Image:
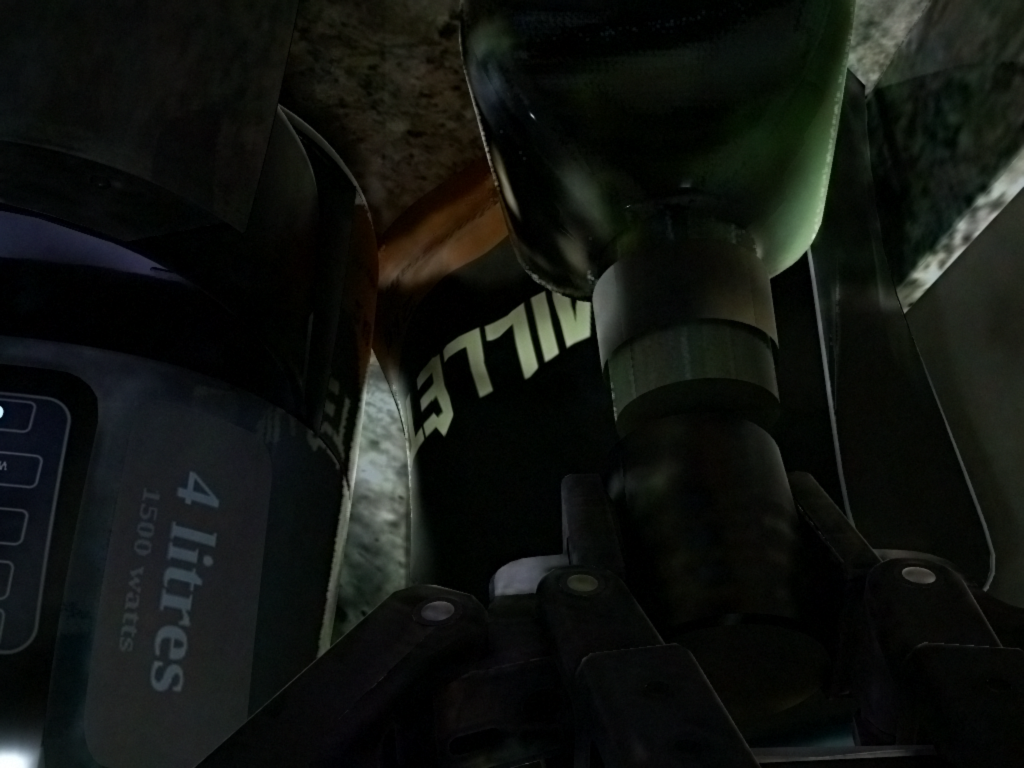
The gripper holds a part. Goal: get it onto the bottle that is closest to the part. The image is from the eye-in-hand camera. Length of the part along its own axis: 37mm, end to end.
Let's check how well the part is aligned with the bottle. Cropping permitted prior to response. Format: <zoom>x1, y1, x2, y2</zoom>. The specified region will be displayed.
<zoom>390, 238, 920, 768</zoom>
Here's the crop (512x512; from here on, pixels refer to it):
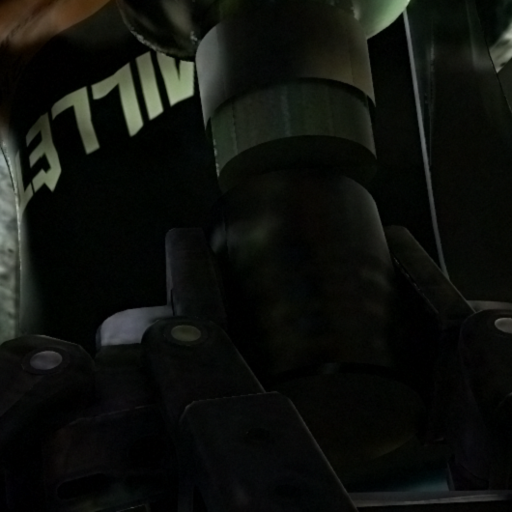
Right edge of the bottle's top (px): [378, 166]
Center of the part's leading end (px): [289, 228]

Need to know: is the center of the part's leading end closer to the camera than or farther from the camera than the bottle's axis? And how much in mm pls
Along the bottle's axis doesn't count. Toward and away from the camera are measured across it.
5.5 mm farther

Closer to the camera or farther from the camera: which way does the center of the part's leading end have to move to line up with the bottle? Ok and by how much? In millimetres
5.5 mm closer
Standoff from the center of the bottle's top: 7.2 mm
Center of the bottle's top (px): [297, 175]
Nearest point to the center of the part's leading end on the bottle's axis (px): [302, 213]
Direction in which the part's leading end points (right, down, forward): [-0.01, -0.71, 0.71]
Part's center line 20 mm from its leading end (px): [307, 324]

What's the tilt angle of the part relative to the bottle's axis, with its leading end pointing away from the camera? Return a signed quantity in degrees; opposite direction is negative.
+14
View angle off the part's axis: 51°

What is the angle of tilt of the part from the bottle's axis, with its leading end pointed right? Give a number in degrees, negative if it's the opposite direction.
-3

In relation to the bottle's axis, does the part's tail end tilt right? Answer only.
Yes
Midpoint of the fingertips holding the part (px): [283, 275]
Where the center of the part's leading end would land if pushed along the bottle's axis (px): [284, 191]
